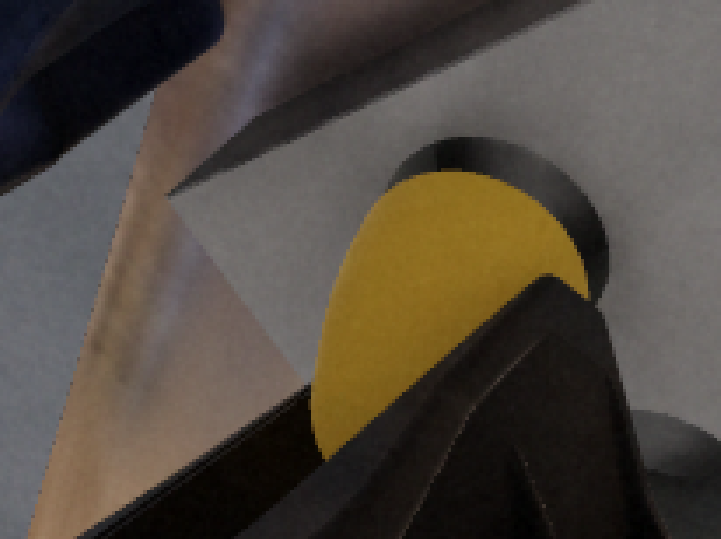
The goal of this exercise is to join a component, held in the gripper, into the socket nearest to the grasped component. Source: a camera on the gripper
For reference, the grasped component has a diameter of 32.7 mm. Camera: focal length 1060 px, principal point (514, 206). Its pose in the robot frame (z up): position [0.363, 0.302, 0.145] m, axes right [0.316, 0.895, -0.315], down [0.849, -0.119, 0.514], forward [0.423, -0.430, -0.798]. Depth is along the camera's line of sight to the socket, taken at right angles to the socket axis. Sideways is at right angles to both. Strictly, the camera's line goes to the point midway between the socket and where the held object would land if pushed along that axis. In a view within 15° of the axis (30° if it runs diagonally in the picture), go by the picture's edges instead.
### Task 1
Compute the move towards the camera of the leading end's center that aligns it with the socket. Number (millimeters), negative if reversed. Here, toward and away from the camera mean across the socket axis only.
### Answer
-0.5

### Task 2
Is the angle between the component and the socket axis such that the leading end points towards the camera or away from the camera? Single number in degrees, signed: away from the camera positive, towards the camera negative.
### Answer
4.7

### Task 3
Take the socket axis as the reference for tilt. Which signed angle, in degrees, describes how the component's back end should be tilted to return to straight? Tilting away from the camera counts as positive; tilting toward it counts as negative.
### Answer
+4.7°

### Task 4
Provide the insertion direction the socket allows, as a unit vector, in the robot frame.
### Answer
[0.00, 0.00, -1.00]

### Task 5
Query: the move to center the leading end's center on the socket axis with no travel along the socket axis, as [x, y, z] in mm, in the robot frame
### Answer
[0.3, -0.4, 0.0]
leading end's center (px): (471, 278)
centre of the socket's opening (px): (492, 243)
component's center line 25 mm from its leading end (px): (401, 388)
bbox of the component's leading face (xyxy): [359, 168, 589, 378]
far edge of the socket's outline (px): (447, 317)
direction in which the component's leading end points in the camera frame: [0.29, -0.45, 0.84]
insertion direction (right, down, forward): [0.31, -0.51, 0.80]
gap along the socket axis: 9.2 mm
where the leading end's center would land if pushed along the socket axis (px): (494, 241)
